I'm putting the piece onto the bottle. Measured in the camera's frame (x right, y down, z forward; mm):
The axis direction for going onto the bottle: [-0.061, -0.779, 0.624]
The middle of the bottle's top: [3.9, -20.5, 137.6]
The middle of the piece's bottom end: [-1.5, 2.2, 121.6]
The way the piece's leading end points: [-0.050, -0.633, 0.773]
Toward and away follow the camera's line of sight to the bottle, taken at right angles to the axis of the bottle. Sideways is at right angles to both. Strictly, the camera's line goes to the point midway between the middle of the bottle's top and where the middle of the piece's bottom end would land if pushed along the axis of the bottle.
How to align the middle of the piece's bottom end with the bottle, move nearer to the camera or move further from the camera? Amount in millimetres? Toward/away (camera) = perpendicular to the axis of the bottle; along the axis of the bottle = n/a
nearer, 1.3 mm

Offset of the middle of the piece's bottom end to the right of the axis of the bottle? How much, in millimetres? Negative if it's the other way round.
-7.1

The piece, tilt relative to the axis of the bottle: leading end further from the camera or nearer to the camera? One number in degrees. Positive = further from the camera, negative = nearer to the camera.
12
